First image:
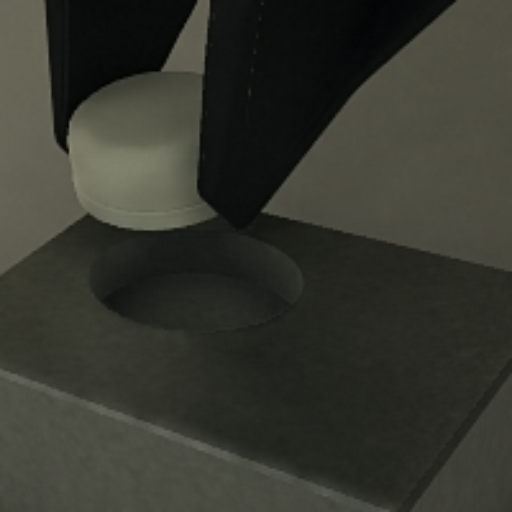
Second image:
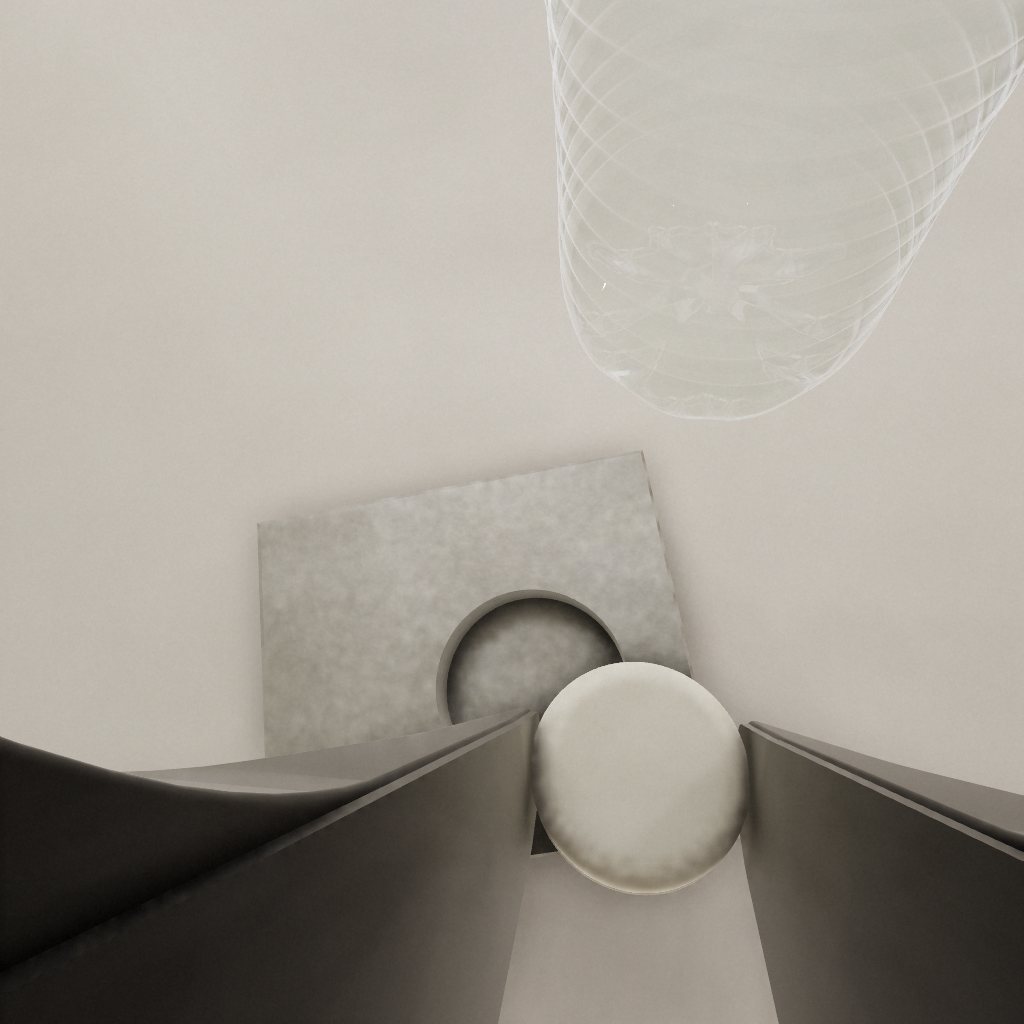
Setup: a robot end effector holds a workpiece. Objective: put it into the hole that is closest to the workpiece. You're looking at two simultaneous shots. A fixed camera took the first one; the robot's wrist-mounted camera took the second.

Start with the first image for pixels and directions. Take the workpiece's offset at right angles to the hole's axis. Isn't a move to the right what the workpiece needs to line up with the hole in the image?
Yes
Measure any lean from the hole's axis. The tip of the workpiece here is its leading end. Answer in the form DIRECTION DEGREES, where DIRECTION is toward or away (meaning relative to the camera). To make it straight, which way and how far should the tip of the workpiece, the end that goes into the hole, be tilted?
toward 9
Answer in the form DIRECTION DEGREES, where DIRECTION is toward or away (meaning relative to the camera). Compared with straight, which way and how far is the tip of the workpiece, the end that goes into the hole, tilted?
away 9
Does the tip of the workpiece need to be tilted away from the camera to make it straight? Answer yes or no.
no
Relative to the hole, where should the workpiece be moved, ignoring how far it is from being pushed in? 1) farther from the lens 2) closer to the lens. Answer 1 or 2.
2
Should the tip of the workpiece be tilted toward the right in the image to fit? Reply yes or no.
no
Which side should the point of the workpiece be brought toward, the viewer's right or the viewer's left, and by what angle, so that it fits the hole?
The viewer's left, 7°
